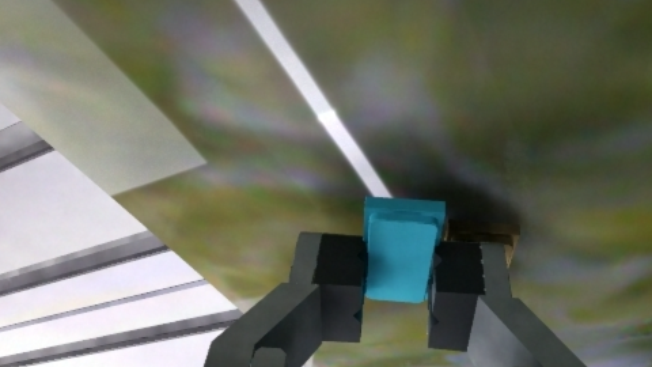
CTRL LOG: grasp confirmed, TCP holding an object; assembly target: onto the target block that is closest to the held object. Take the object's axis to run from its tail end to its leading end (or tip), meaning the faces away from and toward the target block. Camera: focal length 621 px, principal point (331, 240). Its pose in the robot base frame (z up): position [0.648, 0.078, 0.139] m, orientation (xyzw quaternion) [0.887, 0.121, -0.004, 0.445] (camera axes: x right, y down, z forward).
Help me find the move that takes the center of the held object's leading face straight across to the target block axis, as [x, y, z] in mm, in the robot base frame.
[23.6, -19.4, 0.0]
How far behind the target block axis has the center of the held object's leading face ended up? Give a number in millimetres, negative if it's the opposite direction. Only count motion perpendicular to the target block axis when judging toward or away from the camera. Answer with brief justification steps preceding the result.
Leading end at (399, 246), target block at (467, 297)
Gap along the axis ≈ 4.1 mm
Pushed straight on, it lands at (400, 231)
Its miss has a component of 64.3 px toward the viewer
Scale that way ≈ 2.46 px/mm
Offset = 64.3 / 2.46 = 26.1 mm
Answer: -26.1
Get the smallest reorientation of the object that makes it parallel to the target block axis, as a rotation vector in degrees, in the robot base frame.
[0, -1, 0]
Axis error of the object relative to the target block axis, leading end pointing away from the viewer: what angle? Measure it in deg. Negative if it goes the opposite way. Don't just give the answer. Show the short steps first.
If it were straight, the object would be seen about 53° from end-on
It's seen about 53° from end-on
Its tail end leans 53 - 53 = 0°
Answer: 0
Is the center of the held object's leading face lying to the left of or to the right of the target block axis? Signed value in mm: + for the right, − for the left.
-15.9
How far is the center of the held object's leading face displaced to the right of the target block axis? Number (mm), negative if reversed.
-15.9
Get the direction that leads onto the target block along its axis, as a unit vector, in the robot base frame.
[0.00, 0.00, -1.00]
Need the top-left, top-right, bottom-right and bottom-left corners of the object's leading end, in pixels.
(365, 195), (445, 201), (428, 288), (362, 283)
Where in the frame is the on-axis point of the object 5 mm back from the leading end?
(398, 264)
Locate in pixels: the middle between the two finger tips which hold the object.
(398, 254)
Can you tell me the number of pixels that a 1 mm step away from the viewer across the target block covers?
2.2
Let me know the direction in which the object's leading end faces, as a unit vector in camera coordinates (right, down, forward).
[0.10, -0.80, 0.60]
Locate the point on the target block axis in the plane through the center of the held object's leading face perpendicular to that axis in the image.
(468, 311)
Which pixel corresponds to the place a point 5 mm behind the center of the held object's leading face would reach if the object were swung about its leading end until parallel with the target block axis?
(398, 264)
